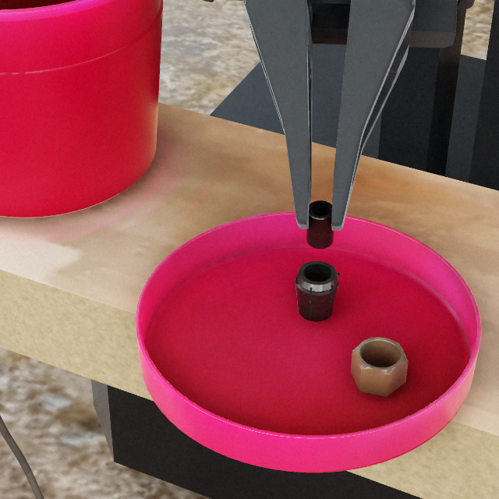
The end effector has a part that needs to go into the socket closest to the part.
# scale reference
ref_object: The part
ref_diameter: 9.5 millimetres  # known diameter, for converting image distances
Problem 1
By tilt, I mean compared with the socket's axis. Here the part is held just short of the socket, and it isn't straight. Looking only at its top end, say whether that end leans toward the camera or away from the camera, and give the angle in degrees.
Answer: Toward the camera, 8°

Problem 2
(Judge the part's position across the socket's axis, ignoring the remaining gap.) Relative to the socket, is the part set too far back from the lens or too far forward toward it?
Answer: Too far back from the lens, 1.7 mm.

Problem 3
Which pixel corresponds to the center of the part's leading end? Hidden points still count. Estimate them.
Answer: (319, 240)

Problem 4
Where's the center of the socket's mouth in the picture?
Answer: (317, 272)

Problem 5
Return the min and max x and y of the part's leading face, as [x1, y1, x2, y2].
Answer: [306, 230, 333, 249]

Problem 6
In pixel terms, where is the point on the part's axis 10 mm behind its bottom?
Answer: (320, 219)

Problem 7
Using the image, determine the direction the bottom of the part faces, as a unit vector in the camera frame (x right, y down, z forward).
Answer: [0.03, 0.70, 0.71]

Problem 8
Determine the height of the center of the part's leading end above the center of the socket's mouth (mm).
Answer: 13.5 mm

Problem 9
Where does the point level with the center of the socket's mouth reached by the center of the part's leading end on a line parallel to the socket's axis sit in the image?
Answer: (318, 269)

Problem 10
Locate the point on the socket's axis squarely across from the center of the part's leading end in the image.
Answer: (319, 243)

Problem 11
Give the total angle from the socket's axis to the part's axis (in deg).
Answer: 8°
